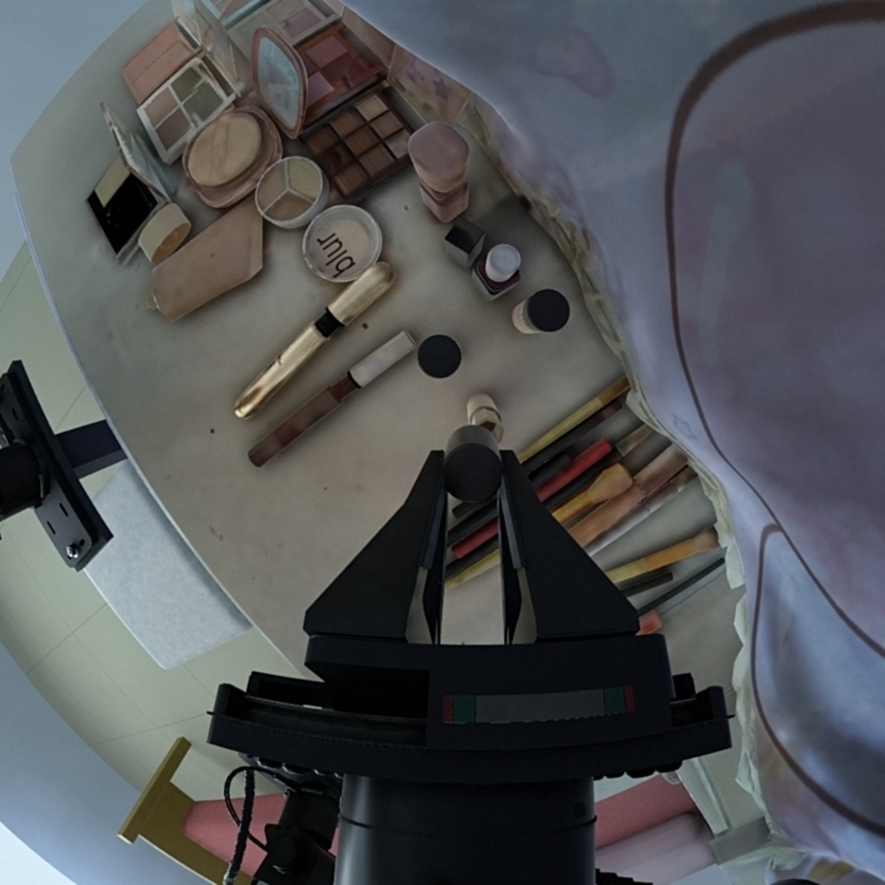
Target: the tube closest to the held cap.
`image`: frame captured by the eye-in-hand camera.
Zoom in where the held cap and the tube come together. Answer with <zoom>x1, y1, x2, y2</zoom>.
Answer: <zoom>420, 390, 540, 510</zoom>
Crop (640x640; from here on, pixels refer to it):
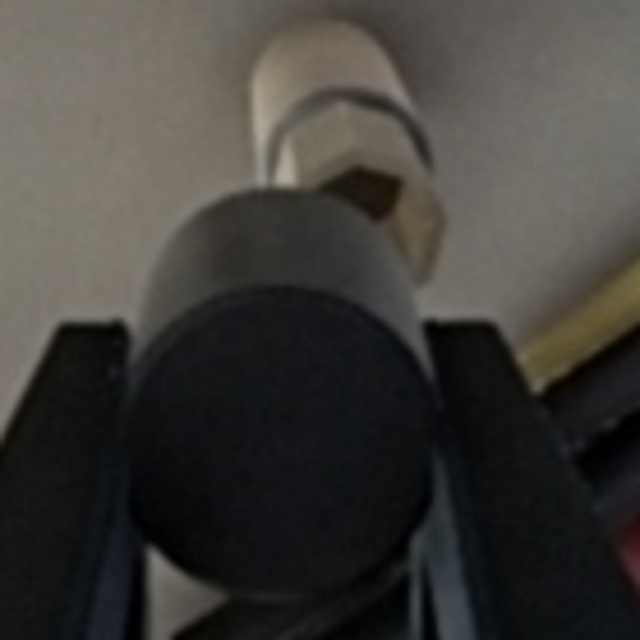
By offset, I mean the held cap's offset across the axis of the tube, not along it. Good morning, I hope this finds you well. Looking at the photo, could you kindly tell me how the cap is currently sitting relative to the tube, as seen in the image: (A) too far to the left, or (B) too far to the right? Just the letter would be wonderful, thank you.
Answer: A
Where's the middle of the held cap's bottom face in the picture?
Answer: (278, 318)
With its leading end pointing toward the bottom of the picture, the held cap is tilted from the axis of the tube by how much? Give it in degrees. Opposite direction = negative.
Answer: -0.3
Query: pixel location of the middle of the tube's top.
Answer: (363, 231)
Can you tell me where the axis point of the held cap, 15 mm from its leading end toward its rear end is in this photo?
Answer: (278, 380)
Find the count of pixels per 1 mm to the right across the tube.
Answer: 11.9
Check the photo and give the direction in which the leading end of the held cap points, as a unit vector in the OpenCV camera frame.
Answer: [0.07, -0.24, 0.97]
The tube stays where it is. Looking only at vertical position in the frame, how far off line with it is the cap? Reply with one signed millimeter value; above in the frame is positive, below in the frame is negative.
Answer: +2.2 mm
